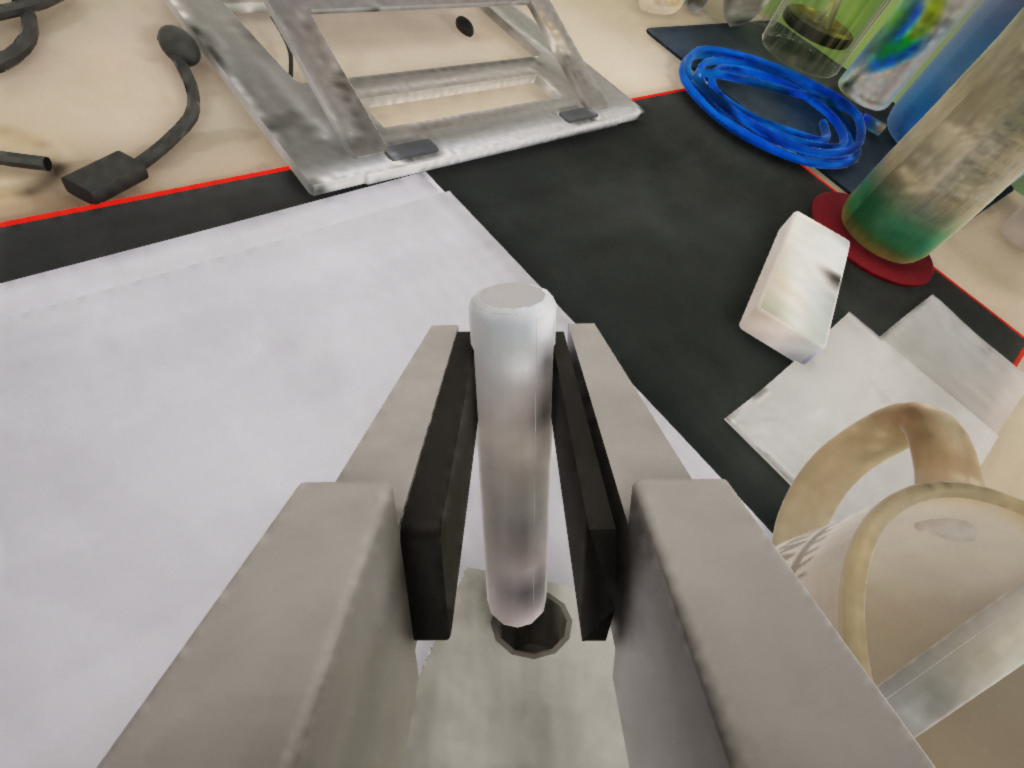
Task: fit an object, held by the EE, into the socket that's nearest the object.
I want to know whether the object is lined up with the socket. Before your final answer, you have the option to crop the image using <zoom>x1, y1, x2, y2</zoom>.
<zoom>360, 360, 710, 710</zoom>
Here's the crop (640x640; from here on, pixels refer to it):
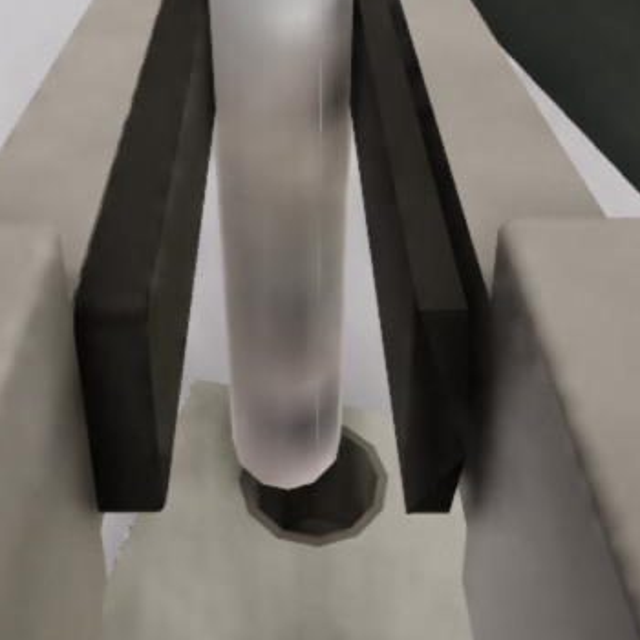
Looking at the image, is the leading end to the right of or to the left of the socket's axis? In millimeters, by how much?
Left, 3 mm
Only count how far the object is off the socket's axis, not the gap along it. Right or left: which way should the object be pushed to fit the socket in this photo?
It should be pushed to the right.
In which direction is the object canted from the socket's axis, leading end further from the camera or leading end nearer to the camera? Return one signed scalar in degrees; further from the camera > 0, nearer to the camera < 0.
7
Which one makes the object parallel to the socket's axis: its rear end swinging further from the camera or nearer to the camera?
Further
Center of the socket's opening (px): (313, 478)
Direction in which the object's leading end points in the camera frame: [0.01, 0.84, 0.54]
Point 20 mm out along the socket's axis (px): (314, 344)
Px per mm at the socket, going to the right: 8.8
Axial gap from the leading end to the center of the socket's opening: 5 mm
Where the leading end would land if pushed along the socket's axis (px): (287, 476)
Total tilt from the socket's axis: 7°
